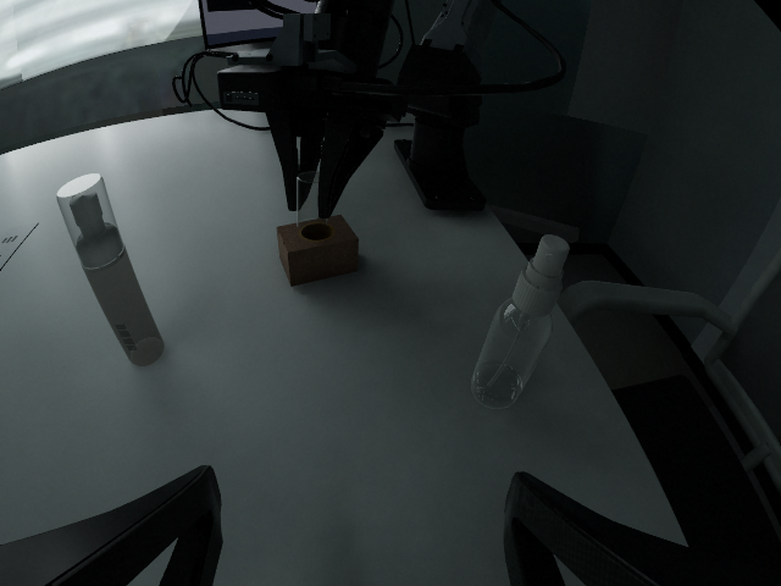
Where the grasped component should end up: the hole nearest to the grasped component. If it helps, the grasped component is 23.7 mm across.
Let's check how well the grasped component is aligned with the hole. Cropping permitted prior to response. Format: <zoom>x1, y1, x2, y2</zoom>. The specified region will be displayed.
<zoom>240, 150, 370, 280</zoom>
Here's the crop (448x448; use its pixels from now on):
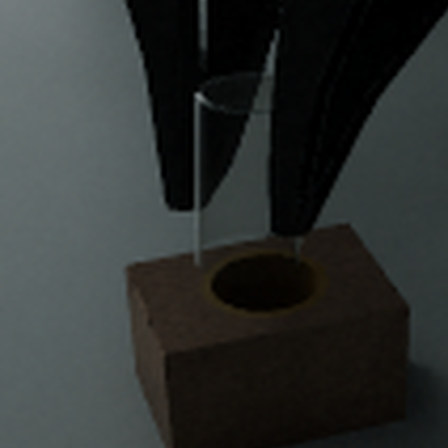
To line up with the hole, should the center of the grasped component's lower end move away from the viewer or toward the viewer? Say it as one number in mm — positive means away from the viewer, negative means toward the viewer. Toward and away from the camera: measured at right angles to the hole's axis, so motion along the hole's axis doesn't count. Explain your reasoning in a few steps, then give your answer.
Leading end at [248, 257], hole at [264, 282]
Gap along the axis ≈ 4.5 mm
Pushed straight in, it lands at [249, 274]
Its miss has a component of 8.8 px away from the viewer
Scale that way ≈ 2.3 px/mm
Offset = 8.8 / 2.3 = 3.8 mm
=> -3.8
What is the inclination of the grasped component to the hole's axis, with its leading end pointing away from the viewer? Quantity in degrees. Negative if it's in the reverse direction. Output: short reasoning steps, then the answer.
Leading end at [248, 257]
30 mm back along its center line: [249, 136]
If it were straight, that would be at [244, 139]
The difference has a component of 3.0 px away from the viewer
At about 1.99 px/mm, that's 3.0 / 1.99 = 1.5 mm
Its tail end leans asin(1.5 / 30) = 3° that way, so its leading end points toward the viewer
=> -3
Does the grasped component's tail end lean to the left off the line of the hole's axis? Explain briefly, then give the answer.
Leading end at [248, 257]
30 mm back along its center line: [249, 136]
If it were straight, that would be at [244, 139]
The difference has a component of 4.9 px to the right
At about 4.61 px/mm, that's 4.9 / 4.61 = 1.1 mm
Its tail end leans asin(1.1 / 30) = 2° that way, so its leading end points to the left
=> No
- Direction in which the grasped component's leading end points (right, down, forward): [-0.10, 0.79, 0.61]
